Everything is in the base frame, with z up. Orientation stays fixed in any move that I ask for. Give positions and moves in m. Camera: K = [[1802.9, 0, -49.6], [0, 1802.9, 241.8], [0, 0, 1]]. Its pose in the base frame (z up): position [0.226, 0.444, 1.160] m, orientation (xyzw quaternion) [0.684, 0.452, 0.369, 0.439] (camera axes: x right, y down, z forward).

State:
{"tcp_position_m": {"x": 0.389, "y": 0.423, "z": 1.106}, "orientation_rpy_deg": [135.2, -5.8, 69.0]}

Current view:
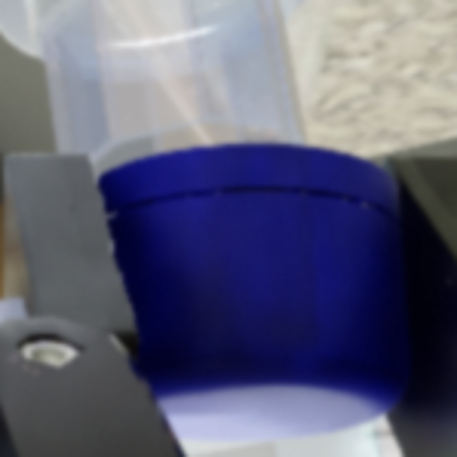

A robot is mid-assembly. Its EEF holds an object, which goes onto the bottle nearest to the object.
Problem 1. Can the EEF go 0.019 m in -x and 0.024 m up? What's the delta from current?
{"x": -0.019, "y": 0.000, "z": 0.024}
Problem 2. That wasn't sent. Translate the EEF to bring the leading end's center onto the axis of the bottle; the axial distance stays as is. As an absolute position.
{"x": 0.391, "y": 0.419, "z": 1.106}
